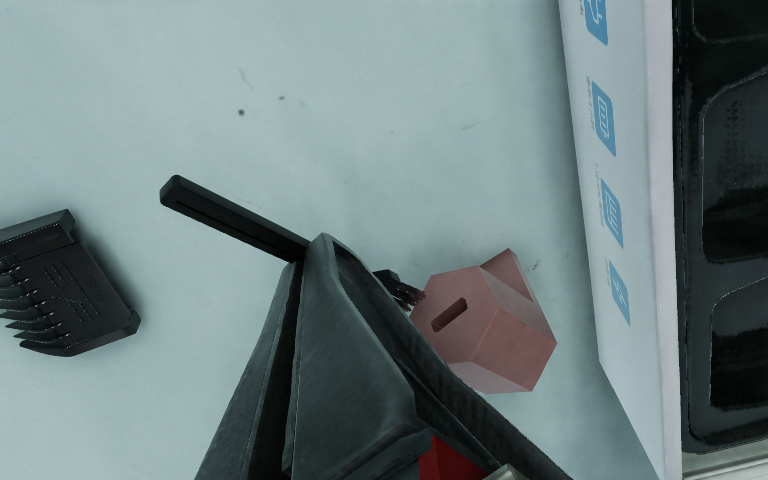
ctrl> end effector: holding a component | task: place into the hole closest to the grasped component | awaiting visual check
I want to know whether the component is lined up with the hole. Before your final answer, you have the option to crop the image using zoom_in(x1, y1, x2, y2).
zoom_in(380, 230, 530, 380)
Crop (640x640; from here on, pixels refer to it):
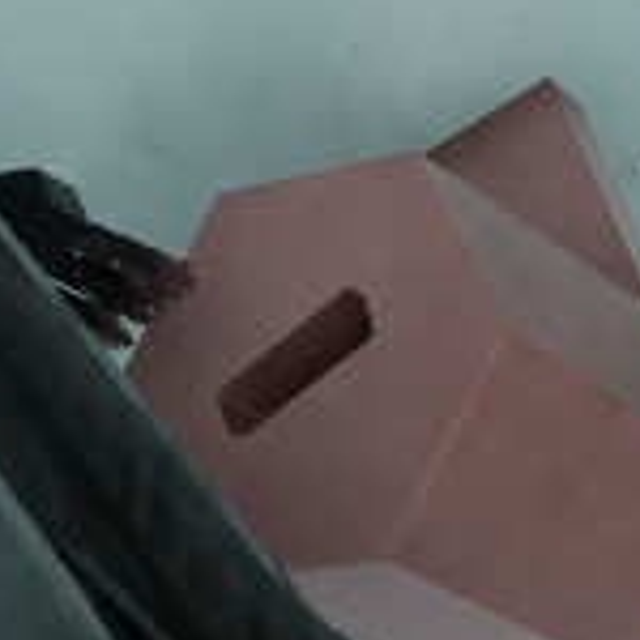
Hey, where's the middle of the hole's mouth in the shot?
(295, 362)
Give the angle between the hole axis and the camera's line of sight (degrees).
42°
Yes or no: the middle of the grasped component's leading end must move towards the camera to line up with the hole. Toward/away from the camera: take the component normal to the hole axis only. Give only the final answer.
Yes
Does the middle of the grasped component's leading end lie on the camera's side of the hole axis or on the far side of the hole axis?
Far side
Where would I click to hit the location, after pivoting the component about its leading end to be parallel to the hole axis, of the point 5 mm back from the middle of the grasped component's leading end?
(92, 298)
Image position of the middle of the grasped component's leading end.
(139, 324)
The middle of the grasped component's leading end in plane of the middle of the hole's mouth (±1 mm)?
No
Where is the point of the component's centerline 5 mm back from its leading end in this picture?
(92, 301)
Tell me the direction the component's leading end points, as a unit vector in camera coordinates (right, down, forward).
[0.65, 0.37, 0.67]
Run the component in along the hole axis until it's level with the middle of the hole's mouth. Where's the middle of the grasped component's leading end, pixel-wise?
(192, 352)
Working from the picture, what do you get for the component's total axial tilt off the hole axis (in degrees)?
3°
